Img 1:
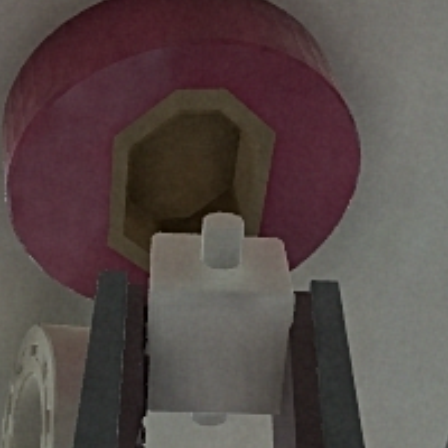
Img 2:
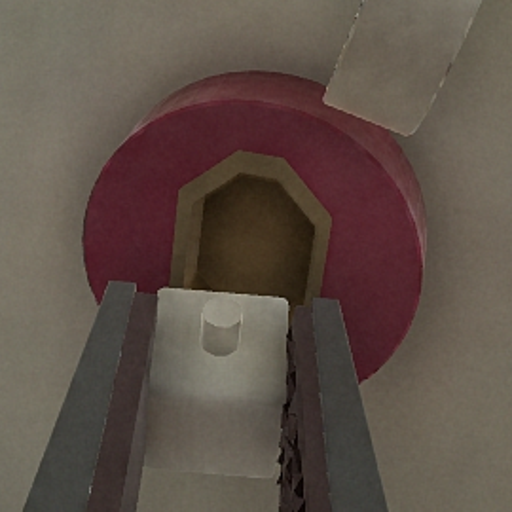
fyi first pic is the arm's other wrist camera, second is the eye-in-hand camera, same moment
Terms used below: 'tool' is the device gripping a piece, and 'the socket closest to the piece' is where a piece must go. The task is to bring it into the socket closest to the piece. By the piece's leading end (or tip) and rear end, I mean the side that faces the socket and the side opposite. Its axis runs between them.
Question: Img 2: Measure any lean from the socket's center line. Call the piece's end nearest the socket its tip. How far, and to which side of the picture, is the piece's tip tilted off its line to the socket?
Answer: 14° to the left

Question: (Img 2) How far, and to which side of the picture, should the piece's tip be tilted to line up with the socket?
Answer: 14° to the right

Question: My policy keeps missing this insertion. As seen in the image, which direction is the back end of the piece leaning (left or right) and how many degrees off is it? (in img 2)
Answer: Right, 14 degrees

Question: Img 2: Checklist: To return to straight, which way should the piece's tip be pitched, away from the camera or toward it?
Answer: The tip should be pitched 16° away from the camera.

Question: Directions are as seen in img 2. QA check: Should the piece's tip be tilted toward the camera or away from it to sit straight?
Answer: The tip should be tilted 16° away from the camera.

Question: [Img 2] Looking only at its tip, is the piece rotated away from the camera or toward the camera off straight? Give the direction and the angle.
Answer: Toward the camera, 16°
